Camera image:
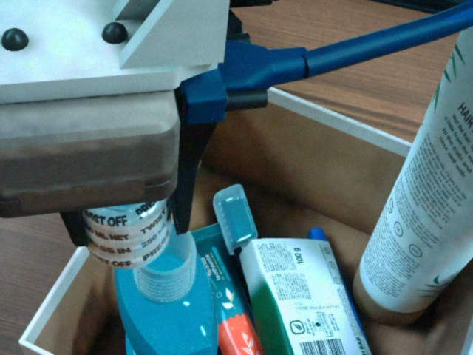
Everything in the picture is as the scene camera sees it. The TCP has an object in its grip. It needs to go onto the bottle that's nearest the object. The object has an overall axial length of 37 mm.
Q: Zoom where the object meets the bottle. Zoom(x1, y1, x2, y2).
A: zoom(10, 90, 260, 340)
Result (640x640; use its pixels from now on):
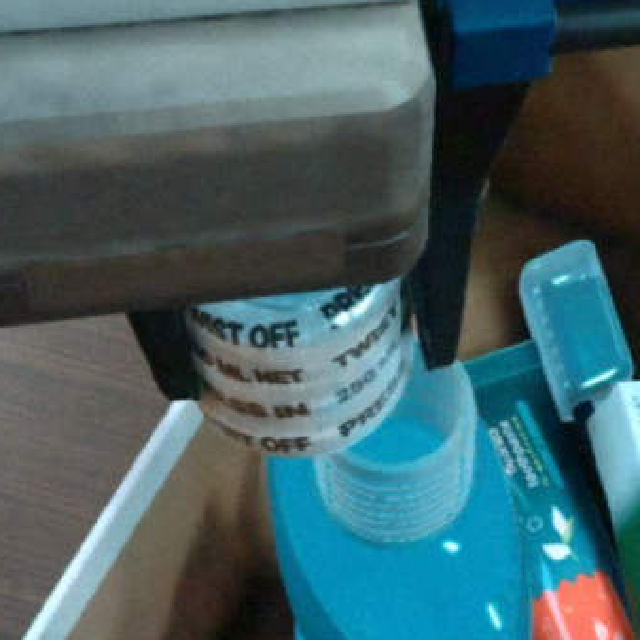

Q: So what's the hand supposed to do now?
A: Shift the object 13 mm right and 5 mm closer to the camera. Then slide it straight on.

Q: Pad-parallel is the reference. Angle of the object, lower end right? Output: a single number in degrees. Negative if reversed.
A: +1
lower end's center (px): [301, 367]
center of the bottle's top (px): [393, 399]
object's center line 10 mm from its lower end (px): [297, 334]
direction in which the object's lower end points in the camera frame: [-0.08, 0.53, 0.84]
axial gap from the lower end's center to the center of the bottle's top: 3 mm
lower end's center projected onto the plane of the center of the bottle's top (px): [302, 376]
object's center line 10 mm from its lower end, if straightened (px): [297, 334]
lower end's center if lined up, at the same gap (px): [393, 391]
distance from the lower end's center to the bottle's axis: 14 mm
